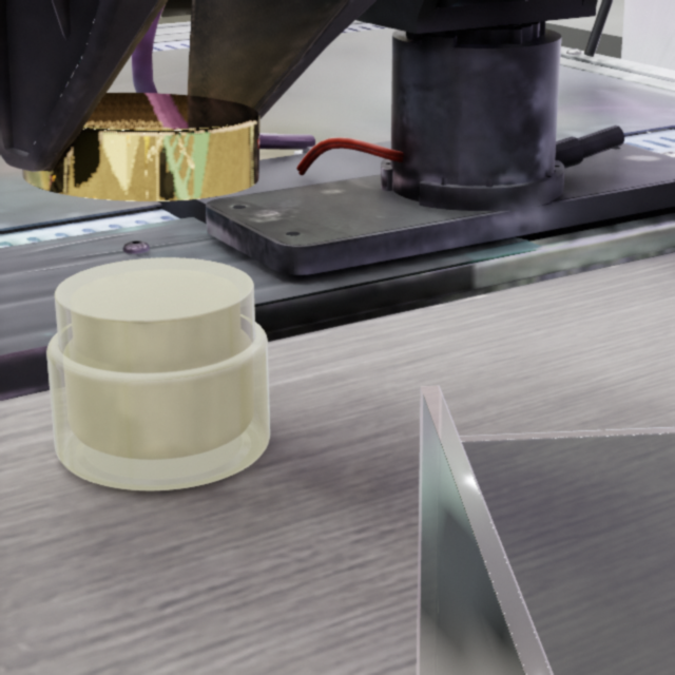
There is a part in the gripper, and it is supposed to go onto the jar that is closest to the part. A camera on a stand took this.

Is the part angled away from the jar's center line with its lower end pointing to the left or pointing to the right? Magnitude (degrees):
Left, 3°

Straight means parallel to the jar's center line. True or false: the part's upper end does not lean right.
false

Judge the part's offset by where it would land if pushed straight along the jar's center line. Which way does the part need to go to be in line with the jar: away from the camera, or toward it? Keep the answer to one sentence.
It needs to go toward the camera.

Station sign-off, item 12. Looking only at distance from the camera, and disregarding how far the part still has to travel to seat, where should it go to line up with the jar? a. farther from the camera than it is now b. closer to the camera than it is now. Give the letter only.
b

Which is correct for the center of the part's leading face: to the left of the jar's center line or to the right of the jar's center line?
Left

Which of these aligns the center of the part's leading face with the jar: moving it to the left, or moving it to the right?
Right

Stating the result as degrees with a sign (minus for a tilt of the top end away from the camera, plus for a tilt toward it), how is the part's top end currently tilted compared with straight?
-2°

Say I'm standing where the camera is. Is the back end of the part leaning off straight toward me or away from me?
Away

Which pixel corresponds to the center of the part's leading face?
[142, 175]

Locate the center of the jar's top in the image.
[155, 286]

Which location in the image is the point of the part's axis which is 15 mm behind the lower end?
[141, 112]

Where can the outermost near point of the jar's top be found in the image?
[157, 320]

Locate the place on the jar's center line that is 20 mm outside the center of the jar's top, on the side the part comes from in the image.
[150, 206]

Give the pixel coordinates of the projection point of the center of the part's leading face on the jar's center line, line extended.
[149, 176]

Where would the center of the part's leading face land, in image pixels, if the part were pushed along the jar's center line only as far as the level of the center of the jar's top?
[148, 285]
